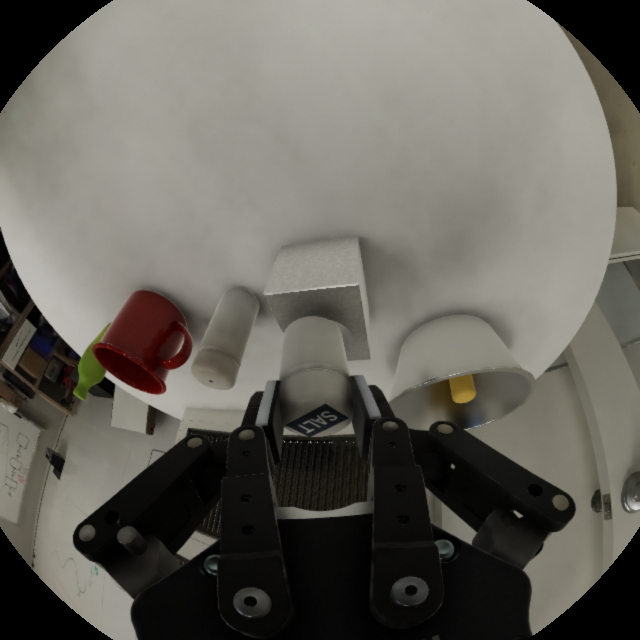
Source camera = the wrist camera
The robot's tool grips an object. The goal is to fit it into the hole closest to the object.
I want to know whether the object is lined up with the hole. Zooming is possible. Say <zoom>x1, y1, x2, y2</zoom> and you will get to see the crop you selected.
<zoom>180, 260, 450, 530</zoom>
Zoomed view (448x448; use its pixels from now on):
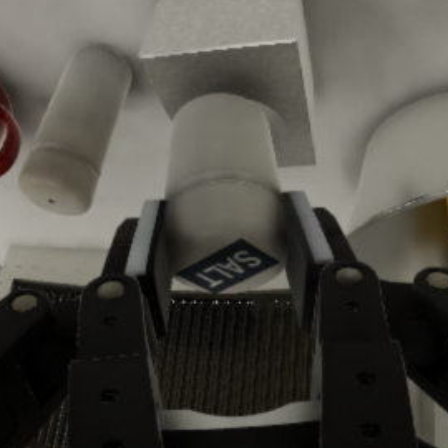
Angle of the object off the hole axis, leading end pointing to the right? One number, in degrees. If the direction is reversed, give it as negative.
-7.4
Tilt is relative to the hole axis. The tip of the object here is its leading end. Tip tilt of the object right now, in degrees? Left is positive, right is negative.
+7.4°
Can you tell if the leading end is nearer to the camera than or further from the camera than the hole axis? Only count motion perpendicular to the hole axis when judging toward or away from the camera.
Nearer
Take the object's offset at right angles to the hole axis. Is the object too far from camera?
No
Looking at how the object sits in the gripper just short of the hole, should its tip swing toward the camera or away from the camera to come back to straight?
Its tip should swing 14.1° toward the camera.
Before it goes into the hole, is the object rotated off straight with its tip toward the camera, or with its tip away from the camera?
It's rotated with its tip away from the camera.
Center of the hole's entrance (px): (238, 128)
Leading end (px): (219, 130)
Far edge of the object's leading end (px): (217, 165)
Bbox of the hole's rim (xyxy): [193, 98, 284, 154]
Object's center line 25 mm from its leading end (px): (221, 178)
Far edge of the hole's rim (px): (234, 154)
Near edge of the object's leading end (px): (222, 90)
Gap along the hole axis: 13.3 mm
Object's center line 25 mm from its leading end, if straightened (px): (211, 188)
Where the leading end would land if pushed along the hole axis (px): (223, 103)
